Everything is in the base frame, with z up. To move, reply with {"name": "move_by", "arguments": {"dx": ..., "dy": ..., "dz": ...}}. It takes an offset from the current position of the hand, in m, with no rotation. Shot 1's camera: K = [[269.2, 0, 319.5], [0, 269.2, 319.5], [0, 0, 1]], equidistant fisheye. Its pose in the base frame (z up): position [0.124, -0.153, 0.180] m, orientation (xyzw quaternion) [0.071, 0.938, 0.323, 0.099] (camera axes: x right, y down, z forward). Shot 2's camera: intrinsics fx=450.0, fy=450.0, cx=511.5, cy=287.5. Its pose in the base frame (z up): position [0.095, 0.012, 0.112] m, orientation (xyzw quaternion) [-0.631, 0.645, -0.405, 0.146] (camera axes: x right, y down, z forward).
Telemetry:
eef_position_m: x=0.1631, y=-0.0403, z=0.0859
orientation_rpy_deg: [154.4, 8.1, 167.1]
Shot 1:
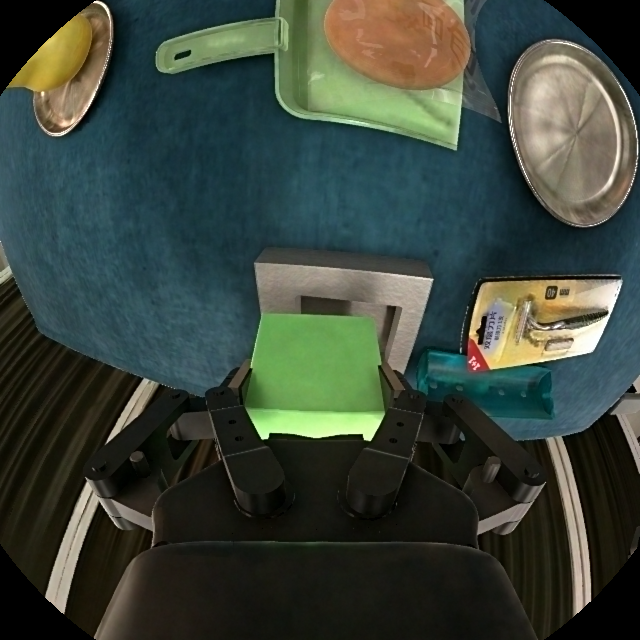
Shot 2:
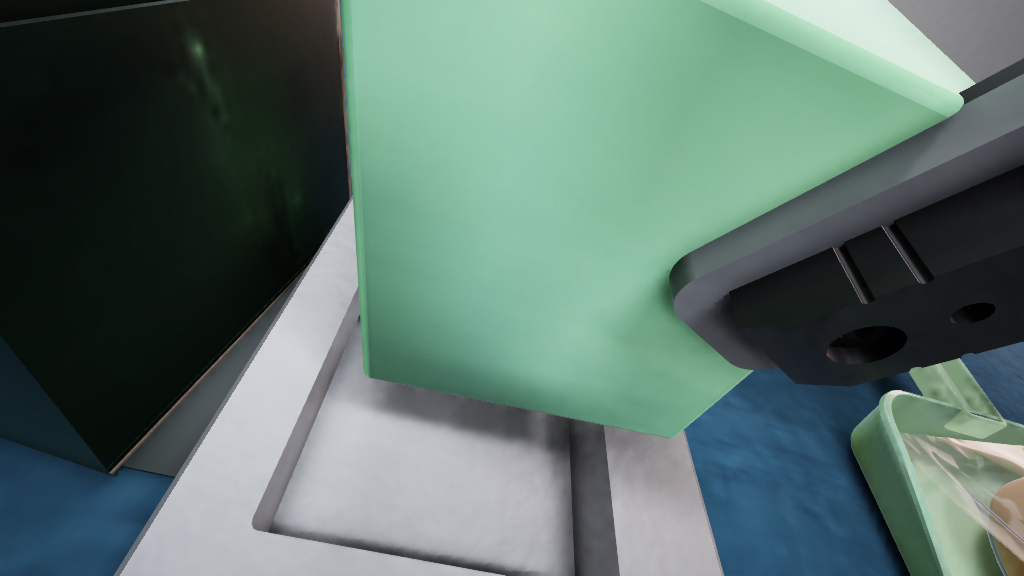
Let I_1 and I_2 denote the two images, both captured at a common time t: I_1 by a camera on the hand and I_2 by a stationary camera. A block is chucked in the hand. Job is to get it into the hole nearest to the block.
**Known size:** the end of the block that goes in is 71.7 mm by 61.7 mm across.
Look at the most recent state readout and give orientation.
[154.4, 8.1, 167.1]
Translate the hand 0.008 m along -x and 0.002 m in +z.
{"name": "move_by", "arguments": {"dx": -0.0080, "dy": 0.0000, "dz": 0.0020}}
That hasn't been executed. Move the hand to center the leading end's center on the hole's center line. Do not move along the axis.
{"name": "move_by", "arguments": {"dx": -0.0169, "dy": 0.0109, "dz": 0.0000}}
